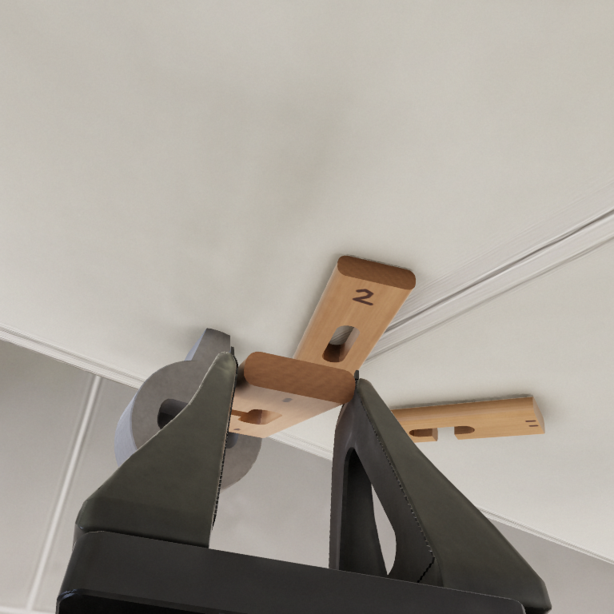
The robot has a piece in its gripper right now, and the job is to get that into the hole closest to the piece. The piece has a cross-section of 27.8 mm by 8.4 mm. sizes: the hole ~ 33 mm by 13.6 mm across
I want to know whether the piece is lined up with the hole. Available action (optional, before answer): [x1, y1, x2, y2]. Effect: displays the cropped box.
[130, 190, 460, 520]
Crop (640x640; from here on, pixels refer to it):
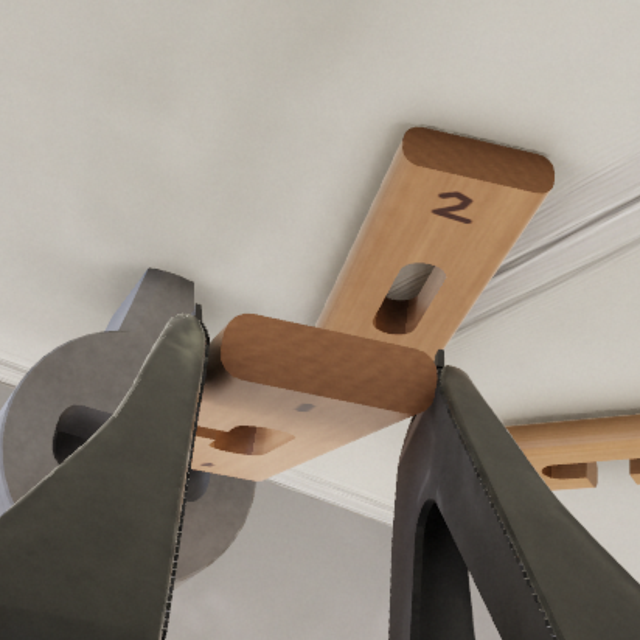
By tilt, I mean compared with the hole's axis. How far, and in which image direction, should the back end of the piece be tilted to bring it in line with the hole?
9° to the right
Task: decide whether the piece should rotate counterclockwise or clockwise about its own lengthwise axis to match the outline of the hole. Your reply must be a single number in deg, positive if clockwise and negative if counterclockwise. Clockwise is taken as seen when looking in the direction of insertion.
3
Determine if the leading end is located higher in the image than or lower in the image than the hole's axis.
lower
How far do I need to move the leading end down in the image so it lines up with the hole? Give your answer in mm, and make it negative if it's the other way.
-4.8
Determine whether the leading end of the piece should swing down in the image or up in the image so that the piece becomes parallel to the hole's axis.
down
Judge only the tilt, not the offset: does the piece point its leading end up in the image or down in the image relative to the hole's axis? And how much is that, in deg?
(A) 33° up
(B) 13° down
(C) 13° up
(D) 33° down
C
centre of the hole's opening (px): (134, 453)
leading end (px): (204, 448)
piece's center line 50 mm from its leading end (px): (260, 411)
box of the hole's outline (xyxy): [53, 405, 211, 501]
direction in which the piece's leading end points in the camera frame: [-0.27, 0.27, 0.93]
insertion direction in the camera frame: [-0.43, 0.44, 0.79]
